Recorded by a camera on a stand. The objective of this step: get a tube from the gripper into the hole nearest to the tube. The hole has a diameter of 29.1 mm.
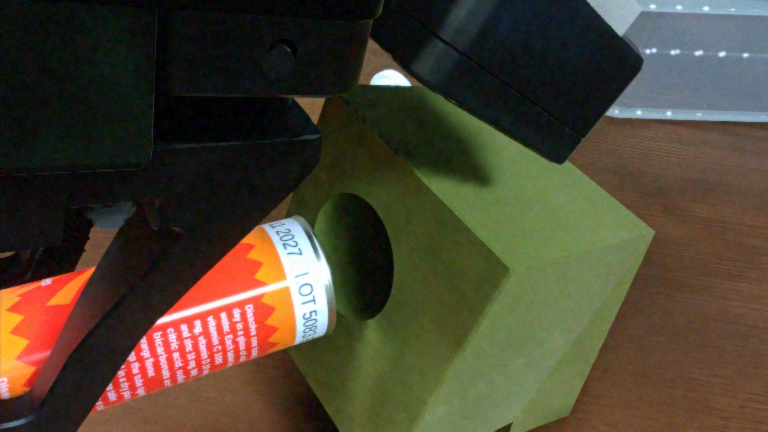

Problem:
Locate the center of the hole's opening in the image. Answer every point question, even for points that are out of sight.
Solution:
(350, 257)

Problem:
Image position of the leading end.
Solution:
(311, 274)

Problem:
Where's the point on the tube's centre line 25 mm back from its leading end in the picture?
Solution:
(202, 306)

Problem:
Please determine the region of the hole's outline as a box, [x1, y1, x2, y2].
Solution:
[312, 192, 393, 321]

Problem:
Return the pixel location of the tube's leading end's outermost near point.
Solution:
(331, 273)

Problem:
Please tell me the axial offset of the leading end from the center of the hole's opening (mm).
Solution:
5.7 mm

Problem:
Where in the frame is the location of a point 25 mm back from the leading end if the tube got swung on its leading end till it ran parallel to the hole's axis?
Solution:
(210, 295)

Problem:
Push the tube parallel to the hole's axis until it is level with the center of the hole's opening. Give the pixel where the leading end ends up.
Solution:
(331, 270)

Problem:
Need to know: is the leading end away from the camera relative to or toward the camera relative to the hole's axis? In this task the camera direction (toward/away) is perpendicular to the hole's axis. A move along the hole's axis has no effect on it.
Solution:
Away

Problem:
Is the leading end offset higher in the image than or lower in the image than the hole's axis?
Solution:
Lower

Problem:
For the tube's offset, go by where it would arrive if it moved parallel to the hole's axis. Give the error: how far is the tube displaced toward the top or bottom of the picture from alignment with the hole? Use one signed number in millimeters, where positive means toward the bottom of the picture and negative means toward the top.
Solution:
+2.2 mm

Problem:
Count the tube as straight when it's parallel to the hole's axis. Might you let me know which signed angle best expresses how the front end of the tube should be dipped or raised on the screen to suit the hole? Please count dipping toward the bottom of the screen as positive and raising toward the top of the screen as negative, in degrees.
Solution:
+4.6°

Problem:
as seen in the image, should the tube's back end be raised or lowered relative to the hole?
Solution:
it should be raised.

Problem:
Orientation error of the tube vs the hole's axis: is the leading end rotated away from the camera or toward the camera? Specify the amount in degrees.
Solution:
Toward, 17.0°

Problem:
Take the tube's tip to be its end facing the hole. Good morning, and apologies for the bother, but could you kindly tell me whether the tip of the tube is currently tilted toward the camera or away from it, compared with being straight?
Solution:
Toward

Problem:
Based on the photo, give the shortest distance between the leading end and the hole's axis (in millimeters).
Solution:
8.4 mm
